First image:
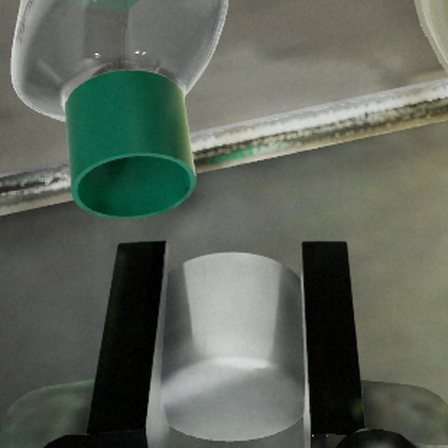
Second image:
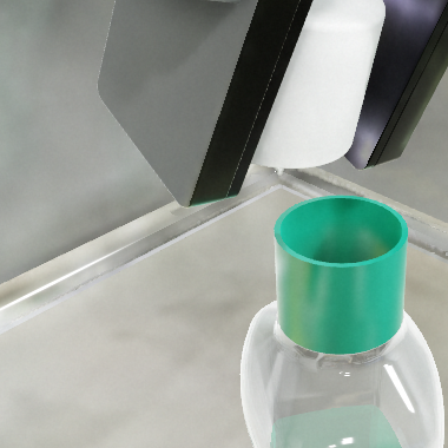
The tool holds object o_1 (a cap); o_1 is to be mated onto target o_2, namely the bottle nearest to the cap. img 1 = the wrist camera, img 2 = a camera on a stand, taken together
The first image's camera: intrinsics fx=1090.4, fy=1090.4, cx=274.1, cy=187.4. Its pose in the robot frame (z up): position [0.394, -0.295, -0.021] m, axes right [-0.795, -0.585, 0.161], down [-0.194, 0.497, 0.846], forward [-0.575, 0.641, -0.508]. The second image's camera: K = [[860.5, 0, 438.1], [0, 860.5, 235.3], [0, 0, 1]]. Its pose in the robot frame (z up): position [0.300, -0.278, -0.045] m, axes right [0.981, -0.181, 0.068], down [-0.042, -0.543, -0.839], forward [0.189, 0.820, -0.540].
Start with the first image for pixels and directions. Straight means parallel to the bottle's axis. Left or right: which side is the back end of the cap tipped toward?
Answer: Left

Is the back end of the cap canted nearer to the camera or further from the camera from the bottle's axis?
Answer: Nearer

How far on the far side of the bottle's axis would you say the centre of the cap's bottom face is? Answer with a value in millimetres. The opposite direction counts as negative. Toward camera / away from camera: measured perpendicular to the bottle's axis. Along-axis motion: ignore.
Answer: 0.4

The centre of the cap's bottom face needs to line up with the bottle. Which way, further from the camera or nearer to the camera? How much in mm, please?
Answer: Nearer, 0.4 mm
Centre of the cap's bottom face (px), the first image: (231, 297)
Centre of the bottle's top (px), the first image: (134, 187)
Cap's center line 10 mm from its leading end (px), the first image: (231, 352)
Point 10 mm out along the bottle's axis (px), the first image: (140, 241)
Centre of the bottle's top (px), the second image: (341, 228)
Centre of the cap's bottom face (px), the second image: (265, 119)
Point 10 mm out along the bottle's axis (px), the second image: (342, 170)
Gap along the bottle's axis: 21.7 mm
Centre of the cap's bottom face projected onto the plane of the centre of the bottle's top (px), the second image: (271, 258)
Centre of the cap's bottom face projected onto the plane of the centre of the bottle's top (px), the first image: (212, 178)
